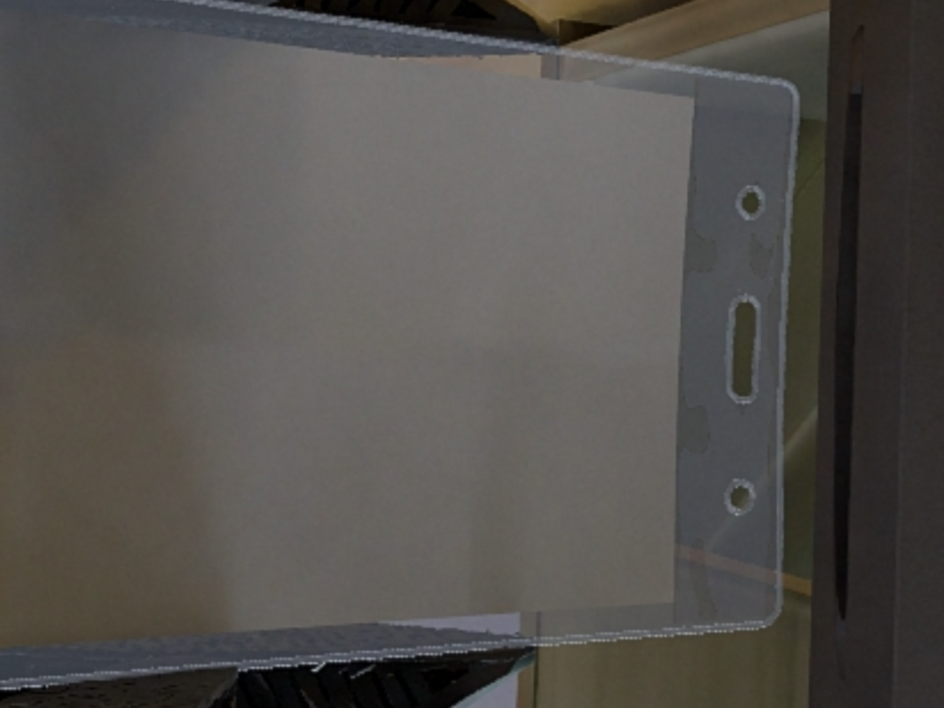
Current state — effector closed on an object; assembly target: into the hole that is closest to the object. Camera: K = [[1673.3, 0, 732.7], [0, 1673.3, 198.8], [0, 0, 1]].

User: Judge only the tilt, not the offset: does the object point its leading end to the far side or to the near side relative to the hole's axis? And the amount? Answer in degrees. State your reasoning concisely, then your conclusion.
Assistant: If it were straight, the object would be seen about 59° from end-on
It's seen about 54° from end-on
Its rear end leans 59 - 54 = 5° to the near side, so its leading end points to the far side
Answer: Far side, 5°
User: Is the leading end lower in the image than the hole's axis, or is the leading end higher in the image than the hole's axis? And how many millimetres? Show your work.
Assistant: Leading end at (788, 350), hole at (844, 347)
Gap along the axis ≈ 9.4 mm
Pushed straight in, it lands at (845, 351)
Its miss has a component of 4.6 px toward the bottom of the picture
Scale that way ≈ 7.11 px/mm
Offset = 4.6 / 7.11 = 0.6 mm
Answer: Lower, 0.6 mm
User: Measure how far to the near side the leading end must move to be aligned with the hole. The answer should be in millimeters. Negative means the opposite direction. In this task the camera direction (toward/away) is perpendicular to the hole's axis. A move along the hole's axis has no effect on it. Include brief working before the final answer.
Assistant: Leading end at (788, 350), hole at (844, 347)
Gap along the axis ≈ 9.4 mm
Pushed straight in, it lands at (845, 351)
Its miss has a component of 0.4 px to the near side
Scale that way ≈ 3.84 px/mm
Offset = 0.4 / 3.84 = 0.1 mm
Answer: -0.1
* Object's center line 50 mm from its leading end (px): (455, 339)
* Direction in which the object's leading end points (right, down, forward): [0.83, 0.08, 0.55]
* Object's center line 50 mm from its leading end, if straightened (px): (442, 340)
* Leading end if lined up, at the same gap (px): (787, 345)
